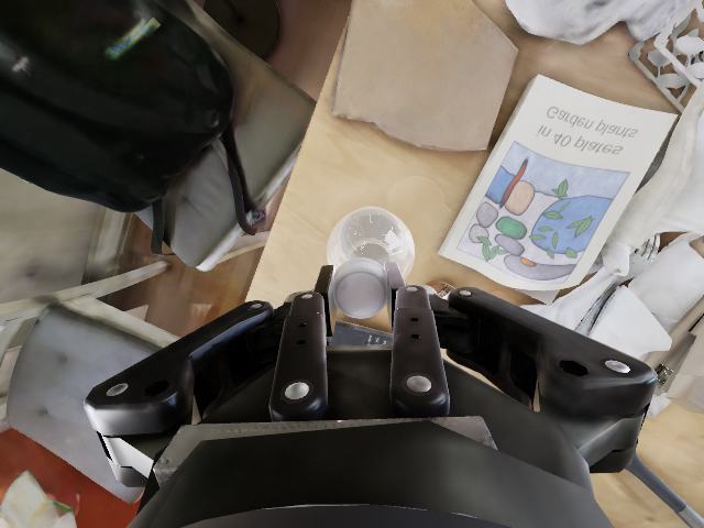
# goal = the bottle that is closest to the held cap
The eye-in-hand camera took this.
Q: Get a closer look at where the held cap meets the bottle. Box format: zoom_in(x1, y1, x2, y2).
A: zoom_in(290, 210, 410, 330)
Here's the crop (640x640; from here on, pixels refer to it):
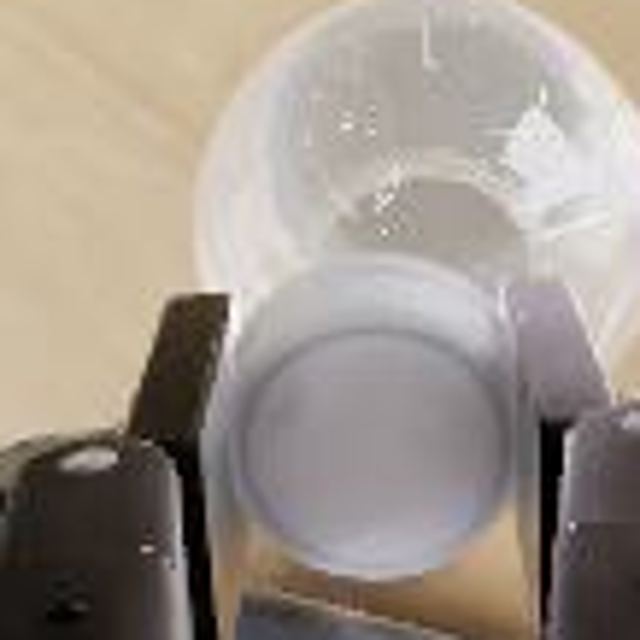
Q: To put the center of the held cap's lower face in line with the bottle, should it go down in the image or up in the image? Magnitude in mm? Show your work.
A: Leading end at (375, 393), bottle at (426, 271)
Gap along the axis ≈ 30.0 mm
Pushed straight on, it lands at (384, 326)
Its miss has a component of 56.0 px down in the image
Scale that way ≈ 8.8 px/mm
Offset = 56.0 / 8.8 = 6.4 mm
Answer: 6.4 mm up
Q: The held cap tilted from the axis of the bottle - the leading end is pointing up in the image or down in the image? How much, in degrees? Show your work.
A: Leading end at (375, 393)
10 mm back along its center line: (376, 440)
If it were straight, that would be at (371, 421)
The difference has a component of 19.5 px down in the image
At about 10.91 px/mm, that's 19.5 / 10.91 = 1.8 mm
Its tail end leans asin(1.8 / 10) = 10° that way, so its leading end points up in the image
Answer: 10° up
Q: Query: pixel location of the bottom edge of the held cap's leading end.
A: (374, 525)
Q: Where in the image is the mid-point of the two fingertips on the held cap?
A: (377, 383)
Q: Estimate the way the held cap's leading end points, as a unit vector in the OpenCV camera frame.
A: [0.02, -0.36, 0.93]
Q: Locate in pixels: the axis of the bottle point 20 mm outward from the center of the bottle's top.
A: (425, 306)
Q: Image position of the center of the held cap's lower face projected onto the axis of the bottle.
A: (424, 327)
